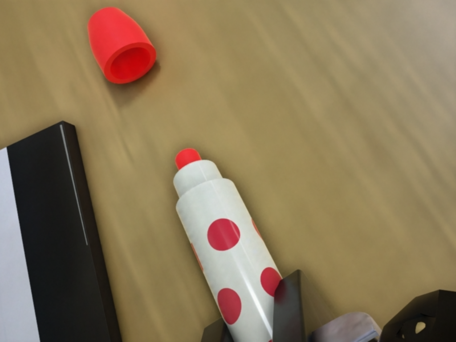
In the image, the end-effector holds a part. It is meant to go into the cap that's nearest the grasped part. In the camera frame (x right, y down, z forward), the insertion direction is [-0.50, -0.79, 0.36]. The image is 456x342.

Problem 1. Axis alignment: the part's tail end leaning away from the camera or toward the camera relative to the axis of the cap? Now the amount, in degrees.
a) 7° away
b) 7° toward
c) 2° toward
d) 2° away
b

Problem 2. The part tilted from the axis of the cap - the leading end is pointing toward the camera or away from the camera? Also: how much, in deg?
away, 7°

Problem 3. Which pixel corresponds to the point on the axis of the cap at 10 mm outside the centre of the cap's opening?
[144, 87]

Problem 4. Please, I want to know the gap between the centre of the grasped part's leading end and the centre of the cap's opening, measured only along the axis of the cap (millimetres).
35.7 mm

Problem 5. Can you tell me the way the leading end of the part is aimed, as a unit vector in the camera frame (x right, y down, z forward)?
[-0.40, -0.78, 0.47]

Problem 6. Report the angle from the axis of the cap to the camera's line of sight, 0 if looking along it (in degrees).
53°

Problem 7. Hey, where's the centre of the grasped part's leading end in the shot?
[184, 153]

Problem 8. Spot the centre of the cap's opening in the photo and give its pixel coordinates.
[130, 63]

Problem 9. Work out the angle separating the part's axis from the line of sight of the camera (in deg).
58°

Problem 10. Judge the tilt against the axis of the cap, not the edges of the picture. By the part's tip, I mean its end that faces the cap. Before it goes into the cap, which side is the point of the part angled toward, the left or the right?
It's angled toward the right.

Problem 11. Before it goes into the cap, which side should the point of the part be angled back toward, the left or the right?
It should be angled back toward the left.

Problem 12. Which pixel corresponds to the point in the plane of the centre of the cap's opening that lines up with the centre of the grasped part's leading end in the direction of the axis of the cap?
[130, 63]
